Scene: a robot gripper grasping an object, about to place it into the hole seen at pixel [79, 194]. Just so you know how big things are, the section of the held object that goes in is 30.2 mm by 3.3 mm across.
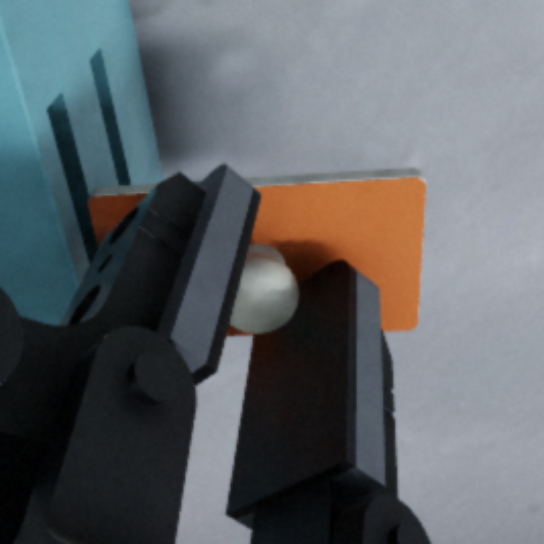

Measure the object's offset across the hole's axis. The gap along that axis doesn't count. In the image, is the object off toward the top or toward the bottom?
Bottom
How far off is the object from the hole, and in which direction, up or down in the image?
12.9 mm down
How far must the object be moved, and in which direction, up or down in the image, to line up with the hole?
12.9 mm up
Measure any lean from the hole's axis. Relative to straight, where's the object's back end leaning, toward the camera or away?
It's leaning away from the camera.
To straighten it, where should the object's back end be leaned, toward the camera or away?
It should be leaned toward the camera.
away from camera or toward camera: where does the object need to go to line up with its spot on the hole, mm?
toward camera, 2.0 mm
